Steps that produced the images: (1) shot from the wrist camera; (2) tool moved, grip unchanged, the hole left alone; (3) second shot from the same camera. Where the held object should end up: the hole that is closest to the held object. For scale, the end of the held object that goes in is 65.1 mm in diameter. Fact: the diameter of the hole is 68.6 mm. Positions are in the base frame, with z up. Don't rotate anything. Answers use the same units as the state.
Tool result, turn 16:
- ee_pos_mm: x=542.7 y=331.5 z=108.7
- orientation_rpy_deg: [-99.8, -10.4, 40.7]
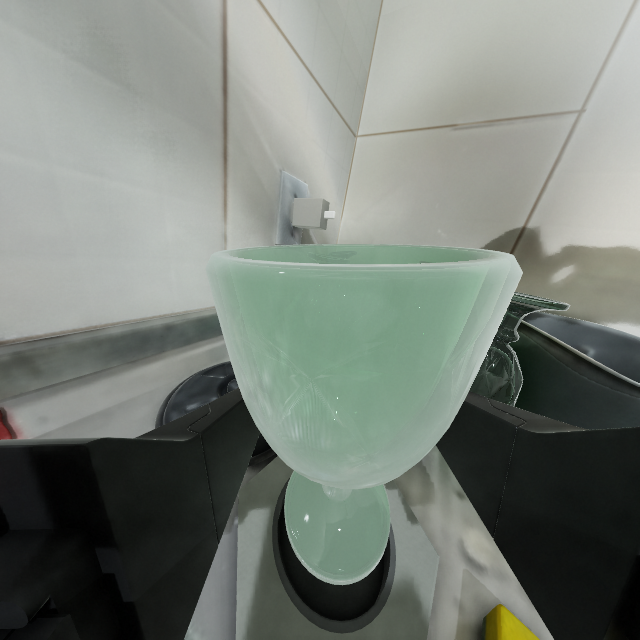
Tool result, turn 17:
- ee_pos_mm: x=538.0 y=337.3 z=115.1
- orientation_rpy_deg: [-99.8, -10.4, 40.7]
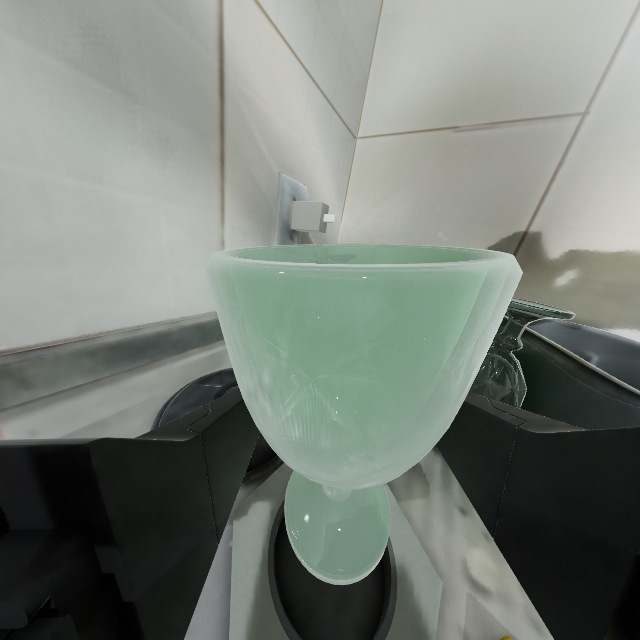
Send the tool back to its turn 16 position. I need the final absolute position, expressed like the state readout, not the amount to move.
x=542.7 y=331.5 z=108.7
